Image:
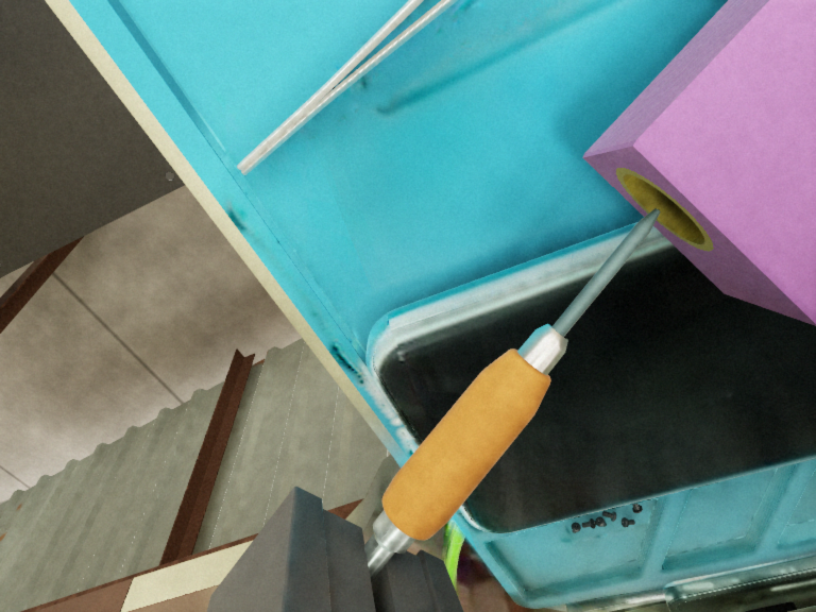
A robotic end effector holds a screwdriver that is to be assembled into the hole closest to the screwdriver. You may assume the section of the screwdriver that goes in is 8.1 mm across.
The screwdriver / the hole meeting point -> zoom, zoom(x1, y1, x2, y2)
zoom(450, 90, 750, 390)
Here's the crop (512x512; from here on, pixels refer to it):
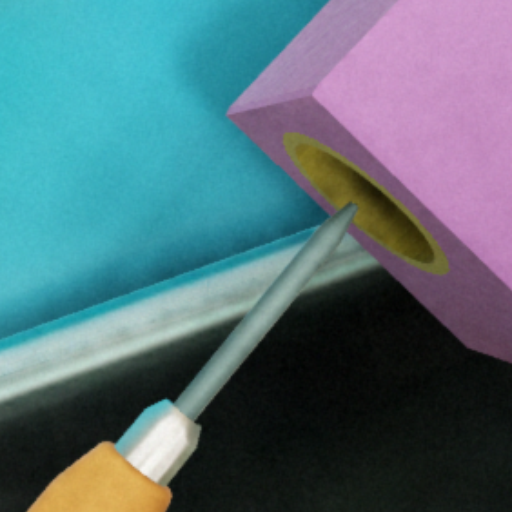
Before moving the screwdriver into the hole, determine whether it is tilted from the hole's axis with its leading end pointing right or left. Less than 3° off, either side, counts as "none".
Left
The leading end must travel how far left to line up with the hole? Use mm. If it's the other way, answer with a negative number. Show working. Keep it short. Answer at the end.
Leading end at (355, 202), hole at (362, 203)
Gap along the axis ≈ 0.3 mm
Pushed straight in, it lands at (358, 199)
Its miss has a component of 5.6 px left
Scale that way ≈ 13.92 px/mm
Offset = 5.6 / 13.92 = 0.4 mm
Final answer: -0.4
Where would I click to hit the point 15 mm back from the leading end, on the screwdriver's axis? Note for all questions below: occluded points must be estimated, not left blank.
(224, 363)
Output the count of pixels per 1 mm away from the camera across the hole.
3.1
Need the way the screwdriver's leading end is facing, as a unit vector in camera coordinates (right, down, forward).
[0.59, -0.78, -0.17]
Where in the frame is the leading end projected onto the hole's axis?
(359, 206)
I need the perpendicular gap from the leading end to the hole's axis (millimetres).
0.4 mm
